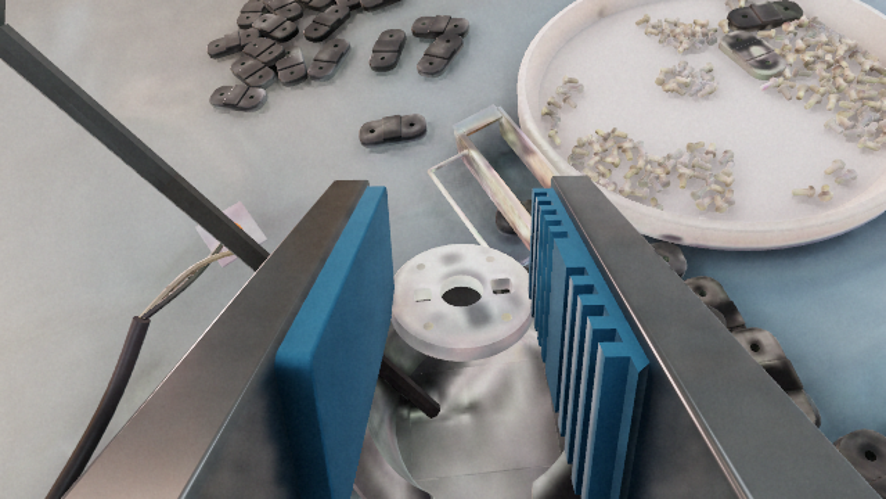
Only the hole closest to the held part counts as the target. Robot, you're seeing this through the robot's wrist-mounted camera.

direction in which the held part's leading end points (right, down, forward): [0.04, 0.75, 0.66]
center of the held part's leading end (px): (461, 301)
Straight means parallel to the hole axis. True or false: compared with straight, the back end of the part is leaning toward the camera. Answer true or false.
false
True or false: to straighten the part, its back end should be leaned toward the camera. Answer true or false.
true
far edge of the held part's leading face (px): (445, 255)
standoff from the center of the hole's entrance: 6 mm
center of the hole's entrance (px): (468, 381)
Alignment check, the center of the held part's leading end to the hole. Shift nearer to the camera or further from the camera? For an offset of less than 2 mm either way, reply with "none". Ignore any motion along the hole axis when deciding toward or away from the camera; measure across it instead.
nearer
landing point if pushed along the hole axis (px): (465, 316)
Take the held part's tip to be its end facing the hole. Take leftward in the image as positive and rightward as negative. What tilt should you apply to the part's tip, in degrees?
-9°
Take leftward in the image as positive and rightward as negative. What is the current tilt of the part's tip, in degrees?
9°
